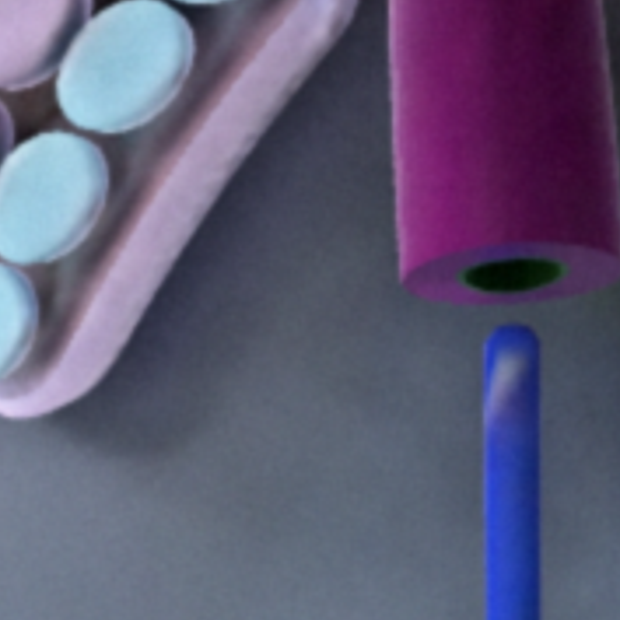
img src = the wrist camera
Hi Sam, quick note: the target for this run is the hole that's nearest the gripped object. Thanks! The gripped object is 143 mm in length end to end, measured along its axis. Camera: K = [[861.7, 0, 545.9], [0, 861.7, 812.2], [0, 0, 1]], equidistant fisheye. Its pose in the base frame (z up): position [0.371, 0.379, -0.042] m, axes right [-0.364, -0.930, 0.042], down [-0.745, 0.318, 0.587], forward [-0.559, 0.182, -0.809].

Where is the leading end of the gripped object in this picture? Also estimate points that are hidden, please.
(512, 326)
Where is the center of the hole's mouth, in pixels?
(514, 276)
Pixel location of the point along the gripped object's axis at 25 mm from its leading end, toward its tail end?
(513, 559)
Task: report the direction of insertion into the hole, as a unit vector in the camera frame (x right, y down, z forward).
[-0.06, -0.94, -0.33]
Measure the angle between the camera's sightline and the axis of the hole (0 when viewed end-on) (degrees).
73.4°
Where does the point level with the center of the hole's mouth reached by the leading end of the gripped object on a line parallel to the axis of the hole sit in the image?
(511, 302)
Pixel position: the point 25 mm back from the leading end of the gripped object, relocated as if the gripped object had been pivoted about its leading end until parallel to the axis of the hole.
(528, 558)
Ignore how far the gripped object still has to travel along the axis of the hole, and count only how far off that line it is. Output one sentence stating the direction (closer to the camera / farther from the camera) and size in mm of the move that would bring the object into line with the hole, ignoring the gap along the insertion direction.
Move it 10 mm closer to the camera.
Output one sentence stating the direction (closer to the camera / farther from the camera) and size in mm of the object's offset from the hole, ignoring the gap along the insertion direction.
The object is 10 mm farther from the camera.
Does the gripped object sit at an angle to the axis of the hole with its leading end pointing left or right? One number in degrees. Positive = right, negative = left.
3.6
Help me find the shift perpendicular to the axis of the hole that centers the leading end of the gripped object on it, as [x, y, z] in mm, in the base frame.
[2.6, -1.3, 9.4]
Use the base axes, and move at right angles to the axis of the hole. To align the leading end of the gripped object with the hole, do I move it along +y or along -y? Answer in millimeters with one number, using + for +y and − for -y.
-1
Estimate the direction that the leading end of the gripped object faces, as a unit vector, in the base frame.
[0.88, -0.36, -0.31]
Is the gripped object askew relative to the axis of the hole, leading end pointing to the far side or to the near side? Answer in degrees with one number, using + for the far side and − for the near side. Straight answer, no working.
0.9
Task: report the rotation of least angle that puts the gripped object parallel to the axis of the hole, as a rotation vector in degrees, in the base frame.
[1, -1, 3]
